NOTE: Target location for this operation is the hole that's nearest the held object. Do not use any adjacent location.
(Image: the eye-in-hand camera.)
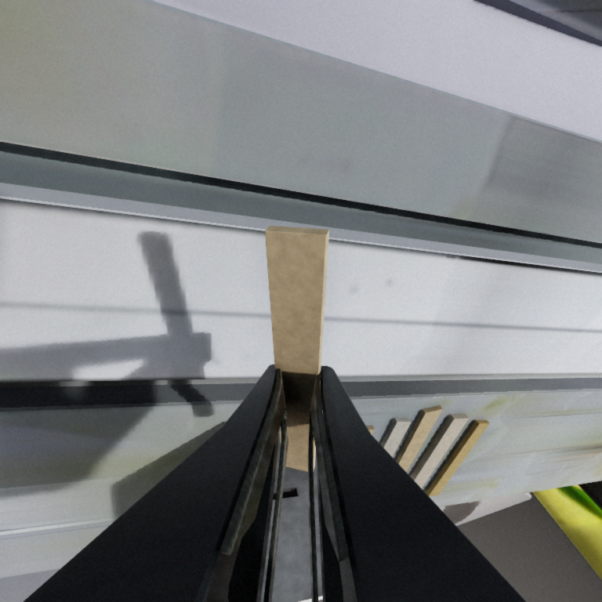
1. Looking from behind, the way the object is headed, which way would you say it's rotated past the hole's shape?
Clockwise.
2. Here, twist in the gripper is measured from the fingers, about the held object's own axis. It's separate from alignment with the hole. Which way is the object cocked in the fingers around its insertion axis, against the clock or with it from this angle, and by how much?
With the clock, 14.5°
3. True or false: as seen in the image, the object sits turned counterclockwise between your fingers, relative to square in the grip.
False
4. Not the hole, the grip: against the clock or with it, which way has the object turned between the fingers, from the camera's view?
with
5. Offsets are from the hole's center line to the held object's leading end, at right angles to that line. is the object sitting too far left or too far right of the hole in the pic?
too far right
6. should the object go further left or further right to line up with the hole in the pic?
further left
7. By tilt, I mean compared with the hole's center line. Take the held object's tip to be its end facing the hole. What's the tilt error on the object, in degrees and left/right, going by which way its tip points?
10.5° right
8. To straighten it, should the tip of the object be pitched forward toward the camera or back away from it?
The tip should be pitched forward toward the camera.
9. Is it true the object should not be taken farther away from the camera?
No
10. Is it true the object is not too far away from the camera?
Yes
